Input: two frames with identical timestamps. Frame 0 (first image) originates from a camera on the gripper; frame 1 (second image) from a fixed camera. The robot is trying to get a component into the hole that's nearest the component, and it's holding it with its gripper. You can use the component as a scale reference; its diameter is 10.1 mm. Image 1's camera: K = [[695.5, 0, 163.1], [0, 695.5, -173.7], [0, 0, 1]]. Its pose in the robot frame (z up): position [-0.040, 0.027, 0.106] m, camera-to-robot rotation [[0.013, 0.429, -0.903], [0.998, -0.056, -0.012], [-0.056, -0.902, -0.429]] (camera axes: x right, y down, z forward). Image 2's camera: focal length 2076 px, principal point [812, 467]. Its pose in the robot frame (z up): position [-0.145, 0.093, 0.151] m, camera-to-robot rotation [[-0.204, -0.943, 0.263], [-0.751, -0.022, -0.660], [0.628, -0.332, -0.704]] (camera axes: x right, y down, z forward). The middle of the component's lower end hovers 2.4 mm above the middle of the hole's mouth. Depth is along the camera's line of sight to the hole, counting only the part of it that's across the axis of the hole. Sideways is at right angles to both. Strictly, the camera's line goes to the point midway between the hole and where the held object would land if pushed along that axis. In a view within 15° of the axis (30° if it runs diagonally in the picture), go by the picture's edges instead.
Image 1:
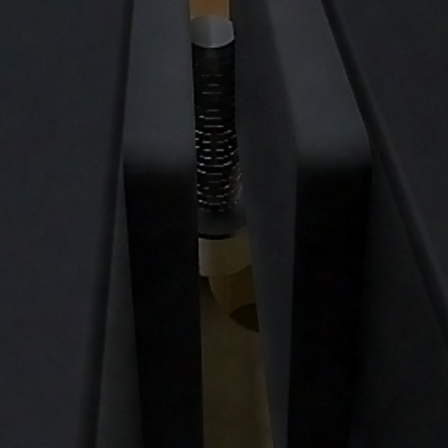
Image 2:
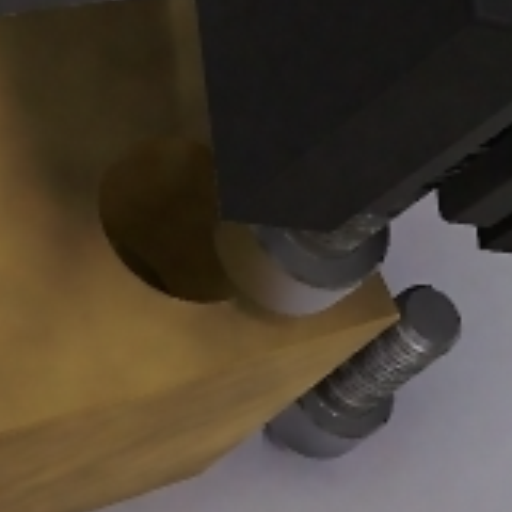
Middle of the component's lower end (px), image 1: [213, 234]
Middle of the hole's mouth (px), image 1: [266, 271]
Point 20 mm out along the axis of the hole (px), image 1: [267, 132]
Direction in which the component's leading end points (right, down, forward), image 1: [0.04, 0.93, 0.36]
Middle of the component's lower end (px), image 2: [280, 246]
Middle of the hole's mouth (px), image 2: [187, 219]
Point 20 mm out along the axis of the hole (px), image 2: [328, 78]
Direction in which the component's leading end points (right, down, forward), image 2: [-0.63, 0.27, 0.73]
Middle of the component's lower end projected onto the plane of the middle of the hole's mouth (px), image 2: [264, 261]
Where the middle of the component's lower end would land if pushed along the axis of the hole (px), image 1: [214, 249]
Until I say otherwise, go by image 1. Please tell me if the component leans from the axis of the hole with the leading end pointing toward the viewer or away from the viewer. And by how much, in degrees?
4° toward
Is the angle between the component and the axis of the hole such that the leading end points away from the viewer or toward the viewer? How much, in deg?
4° toward
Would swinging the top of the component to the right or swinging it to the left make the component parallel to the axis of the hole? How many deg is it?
1° left
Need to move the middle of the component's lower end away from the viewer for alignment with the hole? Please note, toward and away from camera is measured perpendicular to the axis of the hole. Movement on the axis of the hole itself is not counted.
No
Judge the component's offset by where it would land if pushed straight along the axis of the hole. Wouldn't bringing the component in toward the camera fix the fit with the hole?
Yes
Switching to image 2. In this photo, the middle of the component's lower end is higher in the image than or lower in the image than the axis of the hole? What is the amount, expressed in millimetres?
5.4 mm lower
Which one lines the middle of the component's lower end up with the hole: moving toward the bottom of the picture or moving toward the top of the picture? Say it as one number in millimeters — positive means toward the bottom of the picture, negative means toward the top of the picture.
-5.4
